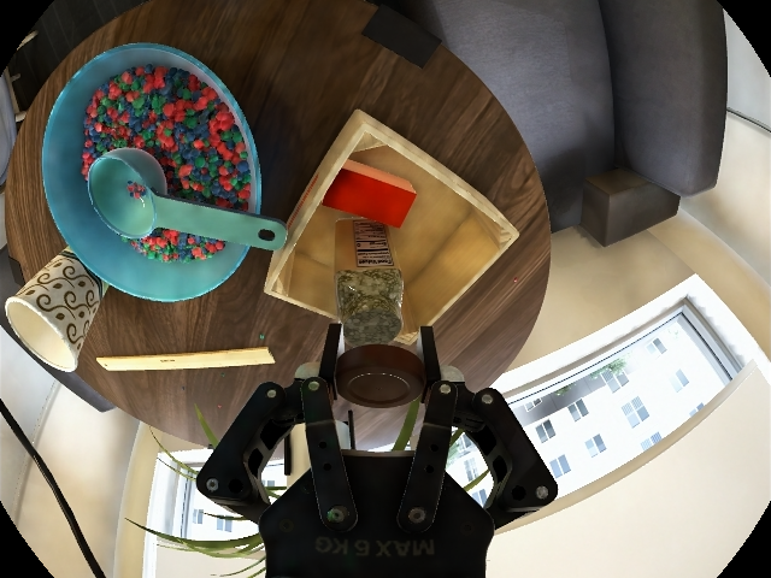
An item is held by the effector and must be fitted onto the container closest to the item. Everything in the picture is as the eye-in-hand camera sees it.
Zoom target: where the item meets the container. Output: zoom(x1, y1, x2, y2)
zoom(330, 300, 460, 430)
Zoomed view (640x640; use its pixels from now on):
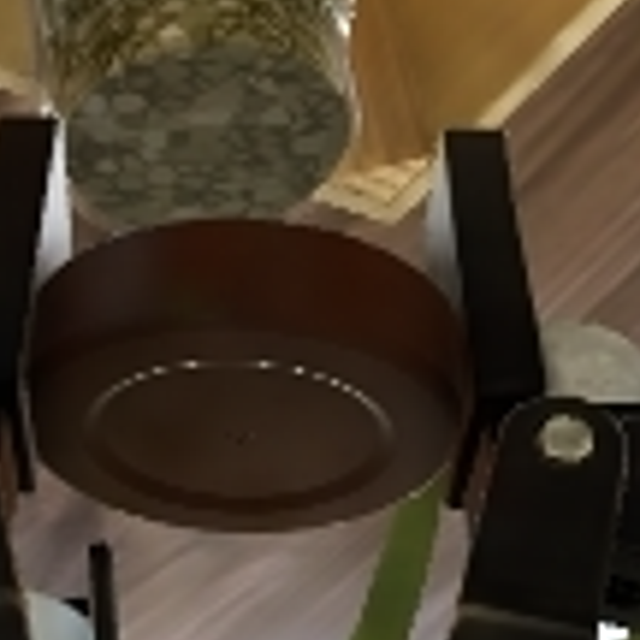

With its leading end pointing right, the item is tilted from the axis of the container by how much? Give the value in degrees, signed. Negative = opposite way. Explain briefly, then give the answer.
Leading end at (243, 345)
10 mm back along its center line: (239, 428)
If it were straight, that would be at (256, 427)
The difference has a component of 16.9 px left
At about 10.07 px/mm, that's 16.9 / 10.07 = 1.7 mm
Its rear end leans asin(1.7 / 10) = 10° that way, so its leading end points right
=> +10

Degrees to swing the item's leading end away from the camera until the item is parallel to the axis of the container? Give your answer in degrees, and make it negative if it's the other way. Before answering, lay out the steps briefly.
Leading end at (243, 345)
10 mm back along its center line: (239, 428)
If it were straight, that would be at (256, 427)
The difference has a component of 0.0 px toward the camera
At about 5.03 px/mm, that's 0.0 / 5.03 = 0.0 mm
Its rear end leans asin(0.0 / 10) = 0° that way
=> 0

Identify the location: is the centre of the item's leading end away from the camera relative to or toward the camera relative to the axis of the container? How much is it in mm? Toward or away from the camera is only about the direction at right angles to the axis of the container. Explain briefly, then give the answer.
Leading end at (243, 345), container at (207, 153)
Gap along the axis ≈ 28.6 mm
Pushed straight on, it lands at (213, 142)
Its miss has a component of 10.1 px toward the camera
Scale that way ≈ 5.66 px/mm
Offset = 10.1 / 5.66 = 1.8 mm
=> 1.8 mm toward
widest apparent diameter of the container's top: 315 px
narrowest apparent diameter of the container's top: 204 px
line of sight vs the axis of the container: 49°
